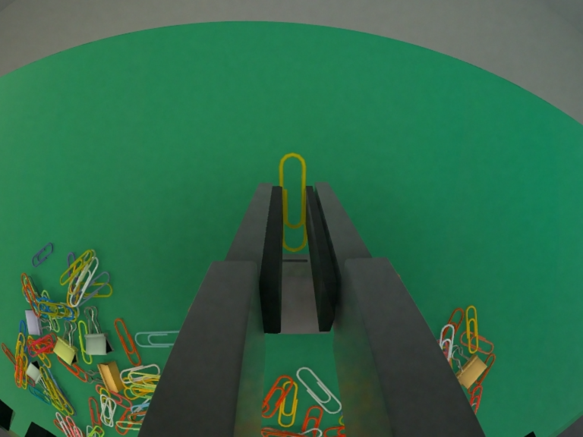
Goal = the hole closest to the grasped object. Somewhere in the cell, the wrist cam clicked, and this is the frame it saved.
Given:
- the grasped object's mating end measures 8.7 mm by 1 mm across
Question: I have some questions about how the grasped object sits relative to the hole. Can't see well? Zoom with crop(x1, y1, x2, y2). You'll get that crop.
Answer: crop(260, 150, 410, 300)
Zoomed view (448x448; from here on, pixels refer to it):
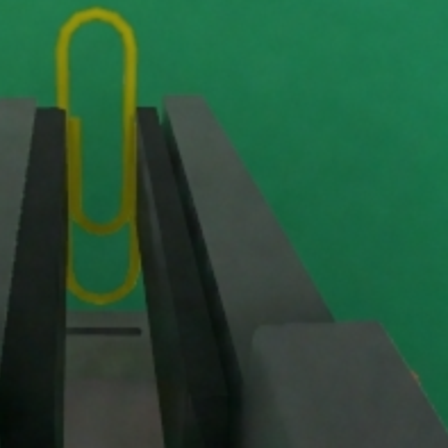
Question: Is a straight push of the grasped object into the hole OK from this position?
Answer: No. Shift the grasped object 2.8 mm away from the camera. Then push it straight in.
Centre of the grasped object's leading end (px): (100, 304)
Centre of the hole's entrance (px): (102, 331)
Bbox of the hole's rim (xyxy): [62, 327, 142, 335]
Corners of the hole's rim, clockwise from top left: (62, 327), (142, 327), (142, 335), (62, 335)
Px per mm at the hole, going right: 8.5
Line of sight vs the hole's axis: 57°
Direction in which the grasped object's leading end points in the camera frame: [0.00, 0.91, 0.41]
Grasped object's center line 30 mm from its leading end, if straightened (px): (104, 34)
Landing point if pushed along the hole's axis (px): (99, 344)
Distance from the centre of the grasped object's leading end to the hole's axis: 2.8 mm
